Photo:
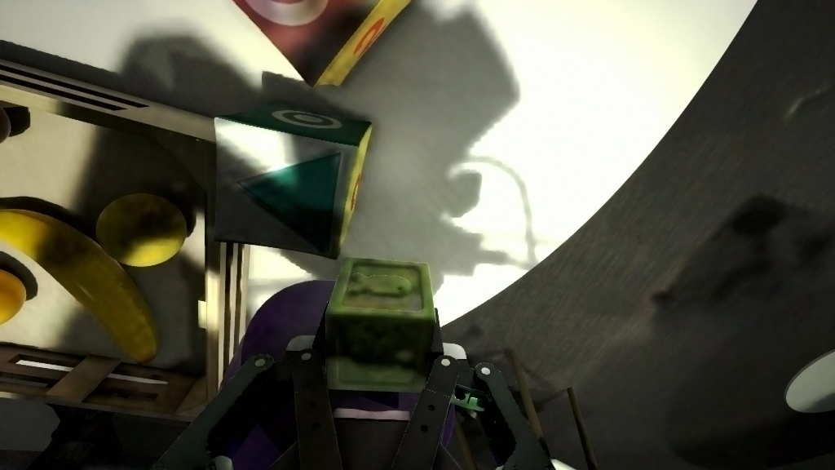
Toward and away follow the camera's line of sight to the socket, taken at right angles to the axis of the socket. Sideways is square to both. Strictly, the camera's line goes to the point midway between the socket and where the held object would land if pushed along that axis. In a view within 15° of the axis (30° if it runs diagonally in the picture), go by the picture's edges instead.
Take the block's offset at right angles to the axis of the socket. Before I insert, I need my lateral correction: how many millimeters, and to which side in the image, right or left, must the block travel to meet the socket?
6.6 mm, left

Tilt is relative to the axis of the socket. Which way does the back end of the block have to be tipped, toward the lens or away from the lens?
Away from the lens

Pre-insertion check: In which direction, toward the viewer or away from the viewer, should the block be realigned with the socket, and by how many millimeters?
Away from the viewer, 4.4 mm

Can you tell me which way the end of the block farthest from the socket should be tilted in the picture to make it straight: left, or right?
Right

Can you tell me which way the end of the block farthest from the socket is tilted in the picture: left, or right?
Left
